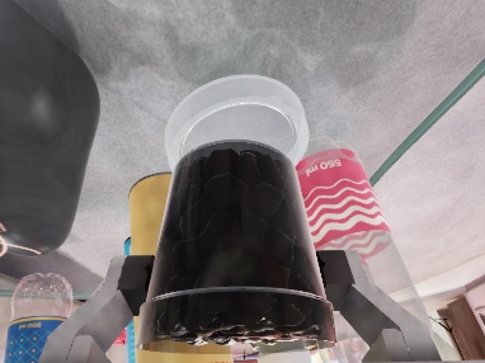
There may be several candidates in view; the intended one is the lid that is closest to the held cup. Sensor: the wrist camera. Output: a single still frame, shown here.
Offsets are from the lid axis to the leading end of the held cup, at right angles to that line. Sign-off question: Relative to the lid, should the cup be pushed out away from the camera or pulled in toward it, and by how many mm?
Out away from the camera, 14.8 mm
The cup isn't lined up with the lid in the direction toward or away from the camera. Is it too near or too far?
Too near
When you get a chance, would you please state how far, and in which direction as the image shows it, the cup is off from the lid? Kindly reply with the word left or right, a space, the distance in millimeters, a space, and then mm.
left 4.6 mm
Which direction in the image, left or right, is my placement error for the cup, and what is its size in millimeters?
Left, 4.6 mm
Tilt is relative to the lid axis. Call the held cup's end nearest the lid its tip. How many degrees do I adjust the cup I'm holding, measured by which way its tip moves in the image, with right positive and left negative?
-10°
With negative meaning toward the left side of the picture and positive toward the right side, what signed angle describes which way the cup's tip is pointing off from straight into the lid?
+10°
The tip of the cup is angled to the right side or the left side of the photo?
It is angled to the right side.
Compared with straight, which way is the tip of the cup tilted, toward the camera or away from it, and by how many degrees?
Toward the camera, 2°
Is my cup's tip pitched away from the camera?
No.
